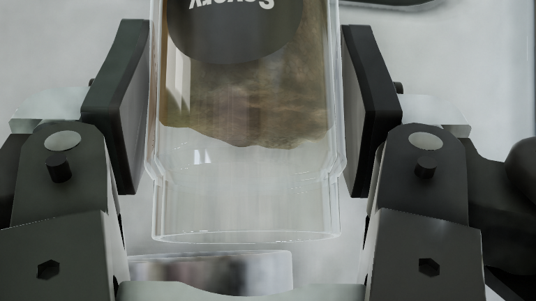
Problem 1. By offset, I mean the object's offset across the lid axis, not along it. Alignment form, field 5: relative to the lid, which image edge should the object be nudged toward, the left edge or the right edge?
Left edge
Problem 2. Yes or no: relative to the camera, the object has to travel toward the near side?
No
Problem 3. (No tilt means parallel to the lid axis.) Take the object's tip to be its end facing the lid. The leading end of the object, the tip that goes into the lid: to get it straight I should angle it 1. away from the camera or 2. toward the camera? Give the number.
1
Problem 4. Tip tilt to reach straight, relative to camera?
4° away from the camera.
